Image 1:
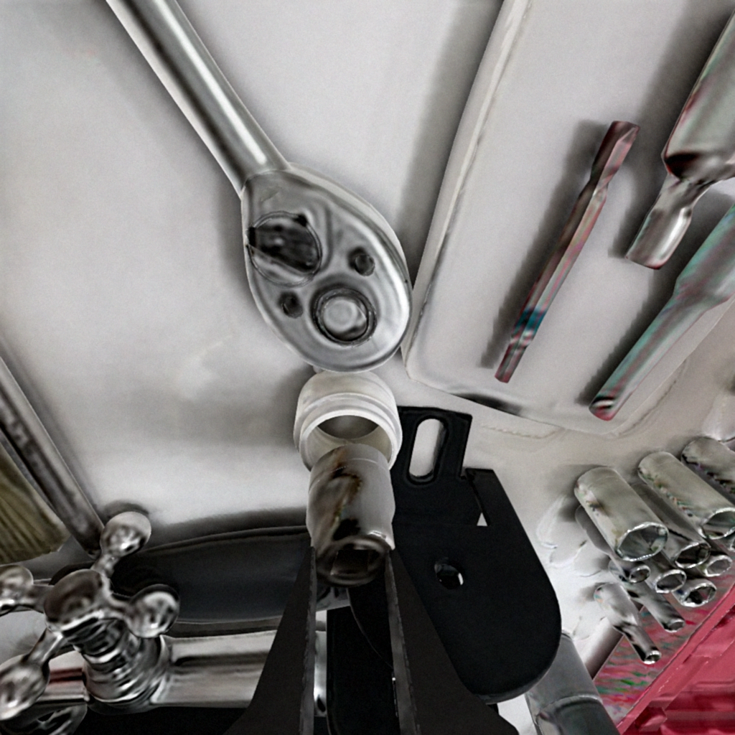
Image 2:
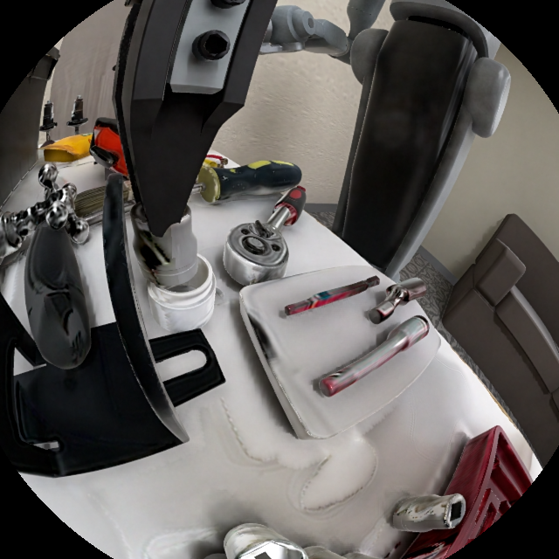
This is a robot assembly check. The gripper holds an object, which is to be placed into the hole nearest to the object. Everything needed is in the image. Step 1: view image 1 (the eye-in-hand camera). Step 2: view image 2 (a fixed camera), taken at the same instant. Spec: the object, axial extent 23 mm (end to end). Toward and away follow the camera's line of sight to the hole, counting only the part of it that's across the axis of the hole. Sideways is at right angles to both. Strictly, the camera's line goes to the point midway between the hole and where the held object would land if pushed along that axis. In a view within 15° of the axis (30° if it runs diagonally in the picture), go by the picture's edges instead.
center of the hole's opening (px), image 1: (348, 451)
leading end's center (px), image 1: (348, 473)
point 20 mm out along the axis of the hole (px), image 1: (352, 513)
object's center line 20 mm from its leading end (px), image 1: (351, 545)
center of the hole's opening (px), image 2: (180, 269)
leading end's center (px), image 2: (168, 267)
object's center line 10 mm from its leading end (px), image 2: (166, 243)
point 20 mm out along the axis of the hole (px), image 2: (183, 220)
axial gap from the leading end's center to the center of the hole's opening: 2.7 mm
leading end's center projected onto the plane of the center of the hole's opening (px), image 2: (168, 273)
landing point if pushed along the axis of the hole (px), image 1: (347, 466)
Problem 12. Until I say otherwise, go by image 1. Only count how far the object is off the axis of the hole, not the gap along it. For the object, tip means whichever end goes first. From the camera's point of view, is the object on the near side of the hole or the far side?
The far side.
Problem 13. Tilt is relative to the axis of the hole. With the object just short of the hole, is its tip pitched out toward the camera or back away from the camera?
Out toward the camera
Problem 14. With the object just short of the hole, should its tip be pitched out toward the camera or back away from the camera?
Back away from the camera
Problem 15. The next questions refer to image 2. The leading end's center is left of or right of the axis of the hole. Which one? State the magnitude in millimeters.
left, 4.4 mm
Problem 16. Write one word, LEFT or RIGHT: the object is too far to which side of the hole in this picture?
LEFT
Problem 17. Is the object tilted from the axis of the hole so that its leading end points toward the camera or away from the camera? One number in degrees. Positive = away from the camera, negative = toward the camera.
1
